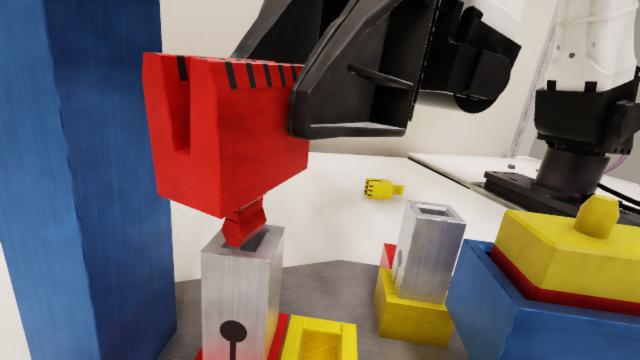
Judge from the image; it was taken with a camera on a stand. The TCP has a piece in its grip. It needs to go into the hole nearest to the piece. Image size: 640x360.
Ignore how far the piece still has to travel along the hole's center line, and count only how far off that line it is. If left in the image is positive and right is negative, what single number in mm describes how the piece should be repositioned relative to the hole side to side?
-0.8 mm
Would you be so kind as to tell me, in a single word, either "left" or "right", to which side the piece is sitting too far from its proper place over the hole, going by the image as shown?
left
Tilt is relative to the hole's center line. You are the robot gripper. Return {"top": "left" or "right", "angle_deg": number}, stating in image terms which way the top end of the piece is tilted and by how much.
{"top": "left", "angle_deg": 2}
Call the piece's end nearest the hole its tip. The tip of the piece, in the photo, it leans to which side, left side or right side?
right
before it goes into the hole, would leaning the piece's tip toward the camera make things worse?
no
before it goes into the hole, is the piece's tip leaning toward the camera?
no
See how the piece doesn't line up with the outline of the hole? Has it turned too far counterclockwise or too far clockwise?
clockwise
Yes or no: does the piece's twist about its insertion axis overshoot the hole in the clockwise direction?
Yes
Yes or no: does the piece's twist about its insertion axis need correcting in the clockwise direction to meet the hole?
No
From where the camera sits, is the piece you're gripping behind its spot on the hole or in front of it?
In front
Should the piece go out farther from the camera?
Yes
